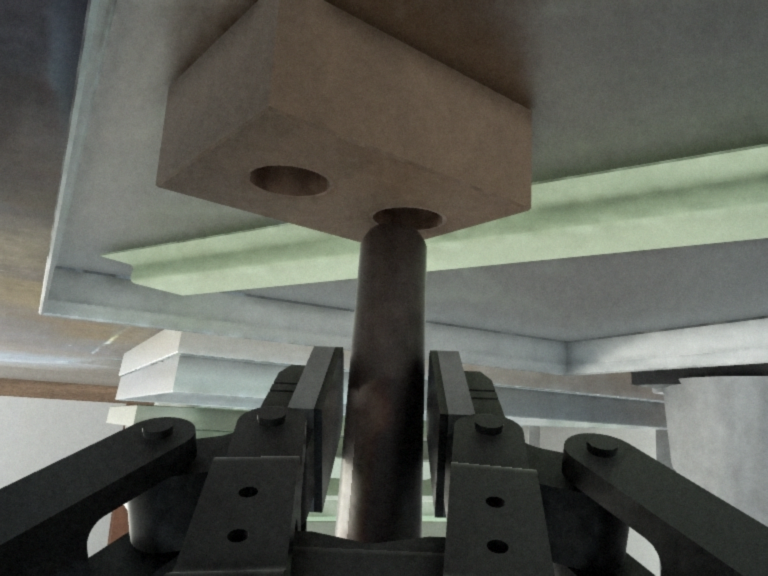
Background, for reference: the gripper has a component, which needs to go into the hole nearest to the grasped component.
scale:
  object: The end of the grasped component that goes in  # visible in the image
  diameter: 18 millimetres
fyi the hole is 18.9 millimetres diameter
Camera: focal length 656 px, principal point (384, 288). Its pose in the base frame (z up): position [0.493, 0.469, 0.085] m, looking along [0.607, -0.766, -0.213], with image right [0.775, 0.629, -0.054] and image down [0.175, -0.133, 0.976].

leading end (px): (393, 237)

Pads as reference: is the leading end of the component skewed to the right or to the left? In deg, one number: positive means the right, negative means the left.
+0.6

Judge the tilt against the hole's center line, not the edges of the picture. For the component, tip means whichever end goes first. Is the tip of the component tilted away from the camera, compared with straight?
Yes

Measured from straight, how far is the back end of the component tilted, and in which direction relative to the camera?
15.0°, toward the camera
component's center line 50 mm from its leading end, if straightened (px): (384, 425)
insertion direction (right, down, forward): [0.05, -0.98, 0.21]

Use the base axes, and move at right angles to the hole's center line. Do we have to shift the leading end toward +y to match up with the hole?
yes
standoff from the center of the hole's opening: 5 mm
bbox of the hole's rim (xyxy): [373, 207, 443, 229]
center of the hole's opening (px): (408, 219)
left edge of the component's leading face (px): (363, 236)

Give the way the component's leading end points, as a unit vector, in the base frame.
[0.16, -0.20, -0.97]
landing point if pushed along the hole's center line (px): (394, 221)

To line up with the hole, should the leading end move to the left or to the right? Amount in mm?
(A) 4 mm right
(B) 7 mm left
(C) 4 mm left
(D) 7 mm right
A

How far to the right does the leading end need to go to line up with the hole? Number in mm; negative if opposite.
+4
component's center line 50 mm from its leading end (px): (384, 418)

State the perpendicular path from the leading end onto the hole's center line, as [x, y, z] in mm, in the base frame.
[1.3, 4.0, 0.0]

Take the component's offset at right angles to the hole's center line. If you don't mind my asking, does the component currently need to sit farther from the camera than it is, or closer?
closer

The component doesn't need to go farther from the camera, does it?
No, it doesn't.
